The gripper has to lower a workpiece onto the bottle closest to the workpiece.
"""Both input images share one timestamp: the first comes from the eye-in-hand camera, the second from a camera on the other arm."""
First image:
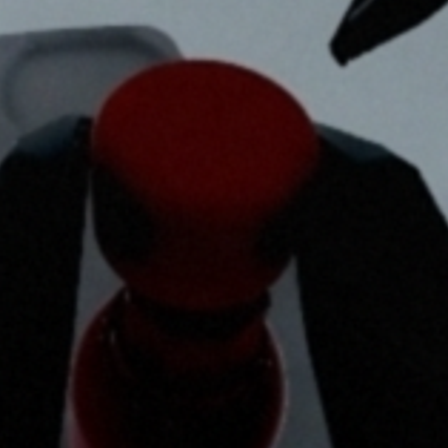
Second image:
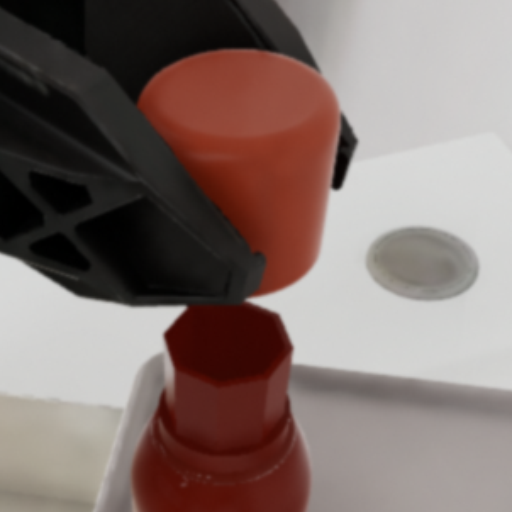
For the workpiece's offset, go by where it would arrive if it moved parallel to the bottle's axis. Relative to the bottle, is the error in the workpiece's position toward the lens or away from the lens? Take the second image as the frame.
Away from the lens

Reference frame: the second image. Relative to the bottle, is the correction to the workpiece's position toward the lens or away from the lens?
Toward the lens
